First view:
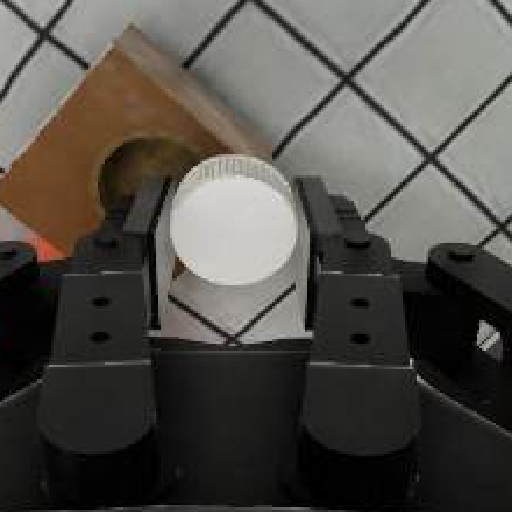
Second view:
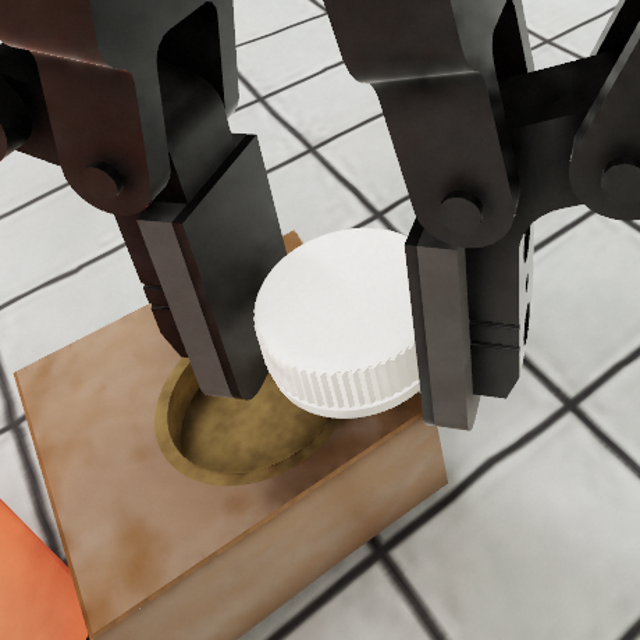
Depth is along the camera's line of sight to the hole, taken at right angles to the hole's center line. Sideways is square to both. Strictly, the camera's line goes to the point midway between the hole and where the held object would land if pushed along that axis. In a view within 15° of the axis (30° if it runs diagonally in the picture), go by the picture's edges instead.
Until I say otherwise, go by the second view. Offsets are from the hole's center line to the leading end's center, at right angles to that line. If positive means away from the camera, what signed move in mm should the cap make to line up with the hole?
+10.4 mm
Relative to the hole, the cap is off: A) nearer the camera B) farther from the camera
A
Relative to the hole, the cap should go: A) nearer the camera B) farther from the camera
B
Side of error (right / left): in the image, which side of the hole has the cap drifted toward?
Right
